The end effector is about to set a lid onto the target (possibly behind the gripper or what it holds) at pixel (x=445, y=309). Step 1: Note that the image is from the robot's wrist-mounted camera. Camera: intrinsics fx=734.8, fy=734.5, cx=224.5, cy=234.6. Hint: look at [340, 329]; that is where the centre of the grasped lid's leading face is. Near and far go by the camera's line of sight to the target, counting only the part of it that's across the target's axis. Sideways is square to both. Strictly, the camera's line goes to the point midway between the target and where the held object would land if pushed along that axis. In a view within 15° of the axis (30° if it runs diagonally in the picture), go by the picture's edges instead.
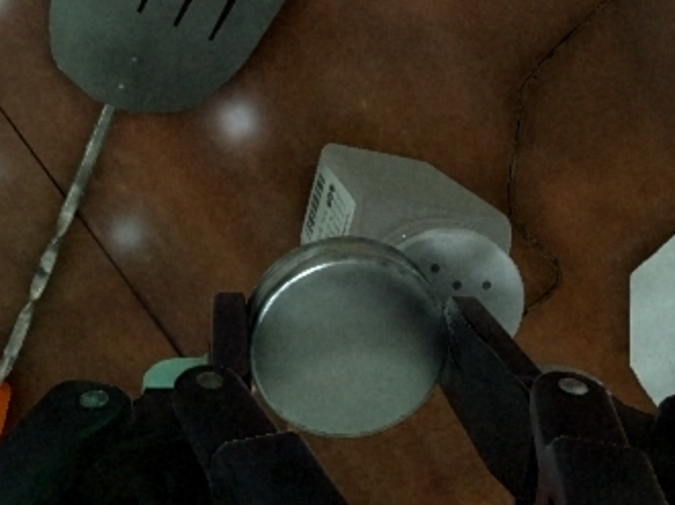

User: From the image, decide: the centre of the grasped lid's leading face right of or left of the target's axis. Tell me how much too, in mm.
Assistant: 23.5 mm left
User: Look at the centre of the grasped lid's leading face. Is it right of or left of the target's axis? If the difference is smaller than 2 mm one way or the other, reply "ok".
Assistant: Left
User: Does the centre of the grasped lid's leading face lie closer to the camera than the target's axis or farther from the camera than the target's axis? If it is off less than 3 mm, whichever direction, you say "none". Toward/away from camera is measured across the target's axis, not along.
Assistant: Closer
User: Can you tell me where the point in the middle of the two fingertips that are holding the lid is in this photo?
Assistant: [337, 328]
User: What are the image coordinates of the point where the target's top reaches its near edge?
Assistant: [409, 243]
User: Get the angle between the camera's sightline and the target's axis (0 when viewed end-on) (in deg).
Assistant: 28
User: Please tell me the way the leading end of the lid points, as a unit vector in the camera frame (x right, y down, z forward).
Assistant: [-0.01, -0.31, 0.95]
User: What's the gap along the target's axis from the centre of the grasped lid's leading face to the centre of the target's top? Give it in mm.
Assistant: 14.6 mm
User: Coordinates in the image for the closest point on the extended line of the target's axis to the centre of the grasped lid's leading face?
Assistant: [464, 333]
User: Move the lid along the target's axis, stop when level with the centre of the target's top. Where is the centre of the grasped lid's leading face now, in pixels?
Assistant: [331, 304]
